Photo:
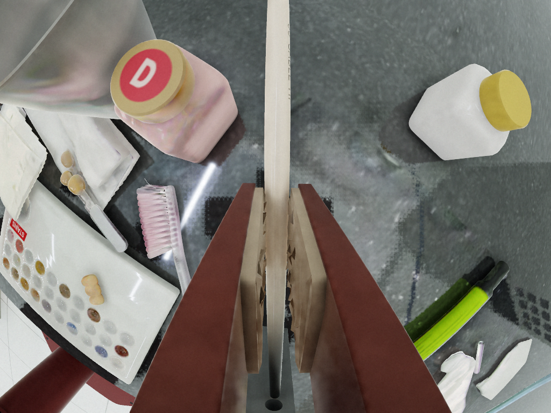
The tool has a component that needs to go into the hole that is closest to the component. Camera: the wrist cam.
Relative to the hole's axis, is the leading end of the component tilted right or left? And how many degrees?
Right, 4 degrees
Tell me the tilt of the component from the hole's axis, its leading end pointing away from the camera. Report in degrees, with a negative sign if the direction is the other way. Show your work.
Leading end at [274, 396]
50 mm back along its center line: [275, 297]
If it were straight, that would be at [290, 287]
The difference has a component of 9.7 px towards the camera
At about 1.22 px/mm, that's 9.7 / 1.22 = 8.0 mm
Its tail end leans asin(8.0 / 50) = 9° that way, so its leading end points away from the camera
Answer: 9
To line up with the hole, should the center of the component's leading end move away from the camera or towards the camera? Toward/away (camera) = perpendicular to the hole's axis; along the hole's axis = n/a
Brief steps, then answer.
Leading end at [274, 396], hole at [273, 404]
Gap along the axis ≈ 0.3 mm
Pushed straight in, it lands at [274, 397]
Its miss has a component of 7.9 px away from the camera
Scale that way ≈ 1.68 px/mm
Offset = 7.9 / 1.68 = 4.7 mm
Answer: Towards
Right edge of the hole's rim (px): [282, 406]
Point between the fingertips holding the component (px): [276, 225]
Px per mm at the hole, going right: 2.6
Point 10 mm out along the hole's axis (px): [276, 387]
